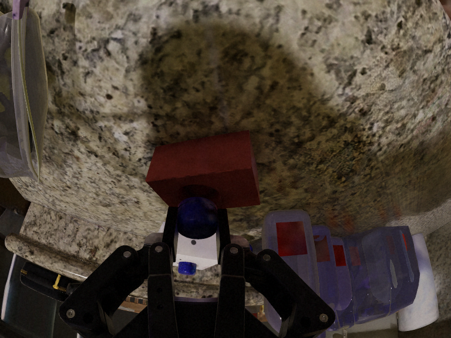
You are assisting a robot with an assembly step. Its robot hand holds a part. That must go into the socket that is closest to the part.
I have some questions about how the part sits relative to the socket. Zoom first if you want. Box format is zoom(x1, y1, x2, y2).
zoom(150, 160, 250, 260)
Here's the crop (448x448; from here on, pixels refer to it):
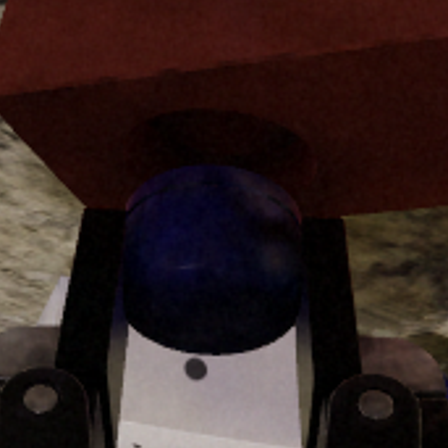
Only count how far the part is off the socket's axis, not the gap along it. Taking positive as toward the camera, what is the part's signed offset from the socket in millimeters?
-4 mm
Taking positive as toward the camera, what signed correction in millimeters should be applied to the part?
+4 mm
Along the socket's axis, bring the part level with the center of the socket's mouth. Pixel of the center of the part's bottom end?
(217, 172)
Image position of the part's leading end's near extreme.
(217, 164)
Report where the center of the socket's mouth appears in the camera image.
(219, 162)
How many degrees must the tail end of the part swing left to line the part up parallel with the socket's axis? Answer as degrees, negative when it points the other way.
+3
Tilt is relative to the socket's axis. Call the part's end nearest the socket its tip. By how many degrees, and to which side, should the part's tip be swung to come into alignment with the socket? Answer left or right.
3 degrees, right
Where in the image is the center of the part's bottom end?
(212, 223)
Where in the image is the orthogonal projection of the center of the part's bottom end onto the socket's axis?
(213, 214)
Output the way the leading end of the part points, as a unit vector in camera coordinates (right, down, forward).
[-0.06, -0.65, 0.76]
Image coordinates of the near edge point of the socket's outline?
(224, 109)
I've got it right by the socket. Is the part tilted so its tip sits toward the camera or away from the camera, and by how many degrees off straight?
Tip away from the camera, 12°
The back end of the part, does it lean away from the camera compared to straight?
No
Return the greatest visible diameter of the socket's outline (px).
195
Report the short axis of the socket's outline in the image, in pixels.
97
